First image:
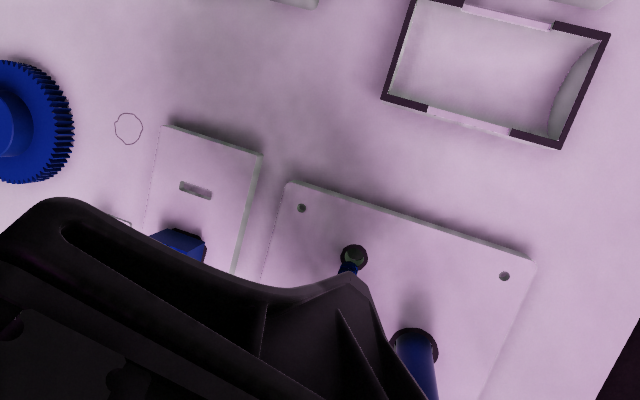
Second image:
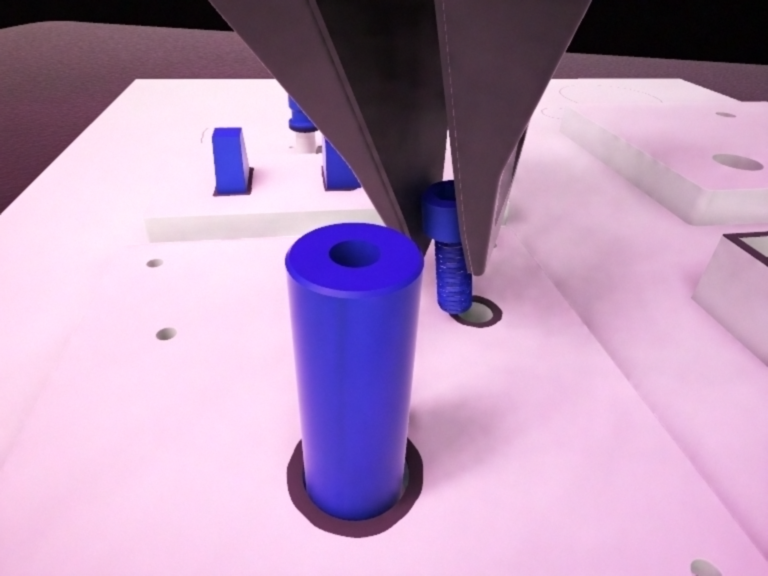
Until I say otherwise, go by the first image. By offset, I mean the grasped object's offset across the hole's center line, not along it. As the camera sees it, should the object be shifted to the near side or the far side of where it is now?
the near side
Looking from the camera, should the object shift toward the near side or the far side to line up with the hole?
Near side
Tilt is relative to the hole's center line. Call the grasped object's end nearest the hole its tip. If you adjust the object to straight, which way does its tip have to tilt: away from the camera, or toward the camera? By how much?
Away from the camera, 8 degrees
